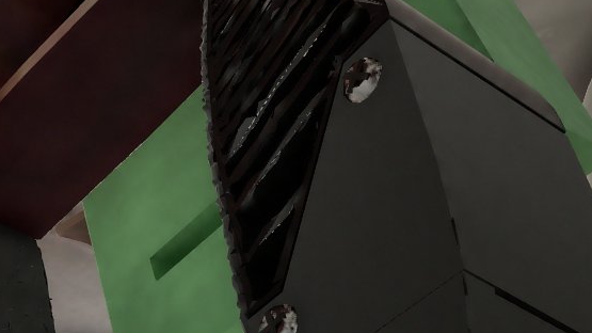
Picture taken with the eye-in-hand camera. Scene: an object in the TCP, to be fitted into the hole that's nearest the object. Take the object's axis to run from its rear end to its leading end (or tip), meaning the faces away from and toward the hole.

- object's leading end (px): (145, 137)
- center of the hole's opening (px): (263, 173)
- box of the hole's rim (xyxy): [149, 48, 398, 282]
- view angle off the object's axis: 61°
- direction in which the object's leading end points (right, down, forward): [0.79, 0.44, 0.43]
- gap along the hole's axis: 28 mm
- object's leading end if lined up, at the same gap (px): (142, 127)
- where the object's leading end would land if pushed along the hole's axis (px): (267, 183)
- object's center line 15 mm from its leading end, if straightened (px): (72, 109)

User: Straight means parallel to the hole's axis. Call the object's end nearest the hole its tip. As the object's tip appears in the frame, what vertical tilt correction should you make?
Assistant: Tip tilted up

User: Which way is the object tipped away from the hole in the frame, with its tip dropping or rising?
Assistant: dropping

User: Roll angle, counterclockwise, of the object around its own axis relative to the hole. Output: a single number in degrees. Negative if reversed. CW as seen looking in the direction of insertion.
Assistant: -1

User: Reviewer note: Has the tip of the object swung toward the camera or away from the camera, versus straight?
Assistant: The tip has swung 8° toward the camera.

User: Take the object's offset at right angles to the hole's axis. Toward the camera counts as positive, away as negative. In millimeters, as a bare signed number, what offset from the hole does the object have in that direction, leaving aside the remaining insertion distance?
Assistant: 2
